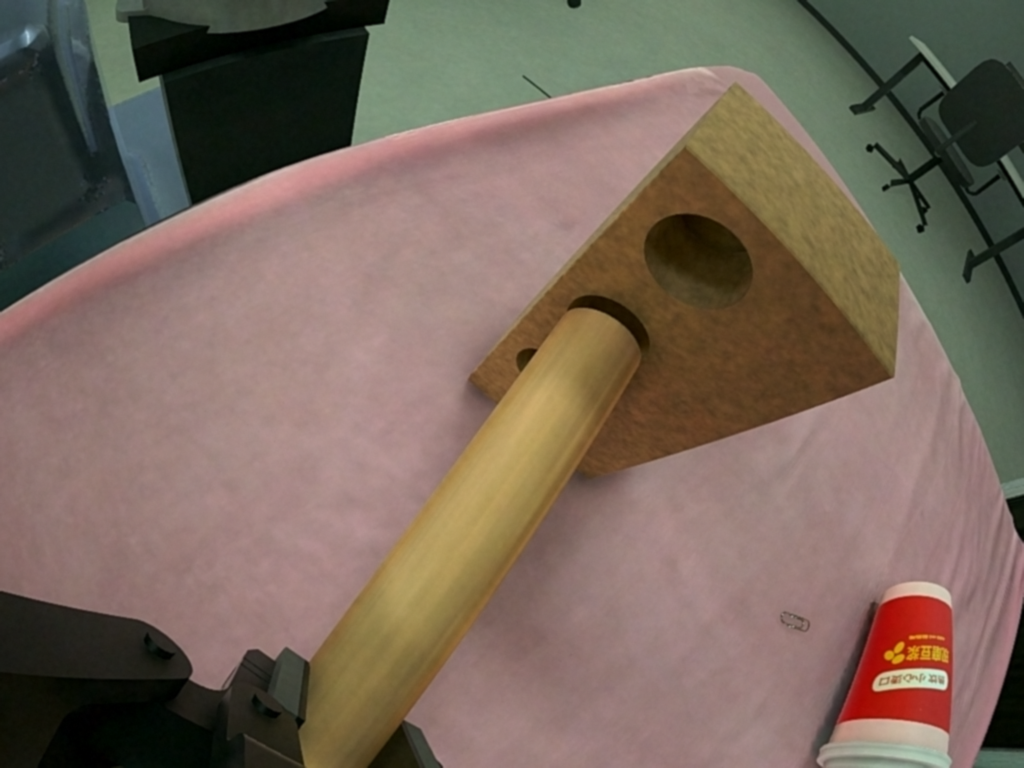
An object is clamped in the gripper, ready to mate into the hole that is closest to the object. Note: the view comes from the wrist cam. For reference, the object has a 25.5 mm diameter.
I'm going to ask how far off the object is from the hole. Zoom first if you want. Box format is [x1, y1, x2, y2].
[360, 210, 750, 600]
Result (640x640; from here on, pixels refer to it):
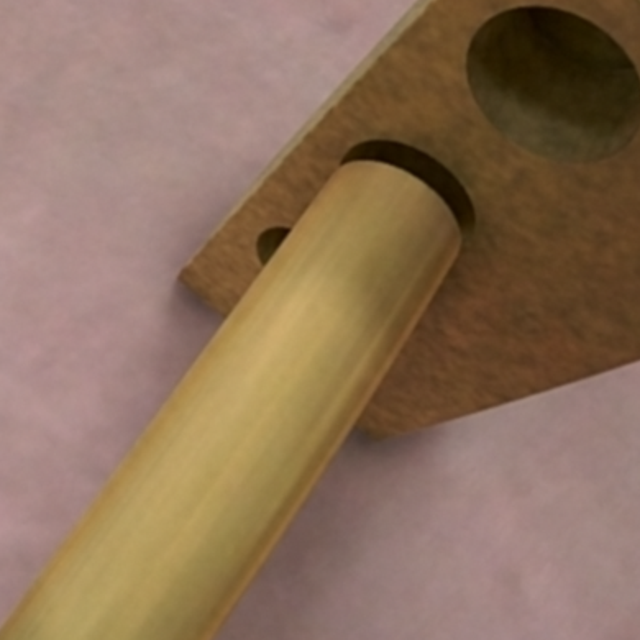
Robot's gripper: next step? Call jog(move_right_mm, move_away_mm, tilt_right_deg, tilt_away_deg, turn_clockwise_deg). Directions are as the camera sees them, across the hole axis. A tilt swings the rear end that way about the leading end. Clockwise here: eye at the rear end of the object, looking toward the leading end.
jog(0.1, 0.0, 0, -5, 0)
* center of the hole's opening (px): (405, 199)
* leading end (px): (397, 211)
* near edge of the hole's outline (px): (433, 157)
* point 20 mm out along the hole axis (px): (352, 280)
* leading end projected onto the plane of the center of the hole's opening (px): (405, 199)
